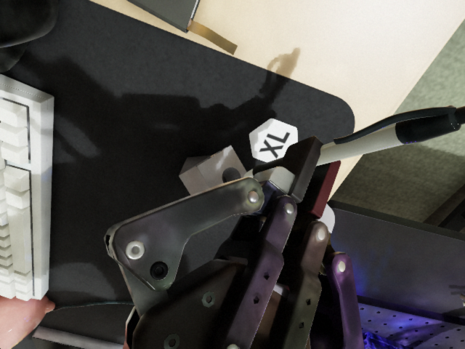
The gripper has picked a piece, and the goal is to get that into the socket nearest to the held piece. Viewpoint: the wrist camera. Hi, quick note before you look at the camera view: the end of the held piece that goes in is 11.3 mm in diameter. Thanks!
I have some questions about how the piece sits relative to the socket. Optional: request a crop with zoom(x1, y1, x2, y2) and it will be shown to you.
zoom(190, 130, 290, 230)
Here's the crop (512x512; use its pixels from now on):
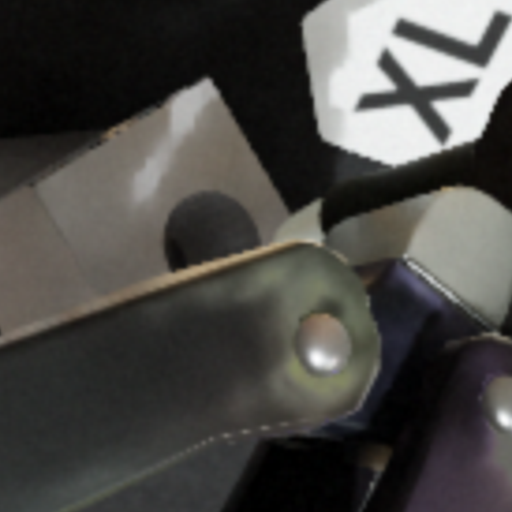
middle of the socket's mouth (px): (213, 246)
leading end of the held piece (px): (284, 239)
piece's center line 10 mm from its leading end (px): (321, 228)
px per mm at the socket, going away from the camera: 5.7
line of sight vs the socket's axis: 32 deg
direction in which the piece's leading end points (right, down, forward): [-0.49, 0.16, 0.85]
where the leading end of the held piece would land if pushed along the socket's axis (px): (277, 241)
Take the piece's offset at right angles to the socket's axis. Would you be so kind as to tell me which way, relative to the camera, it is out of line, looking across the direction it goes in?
Away from the camera
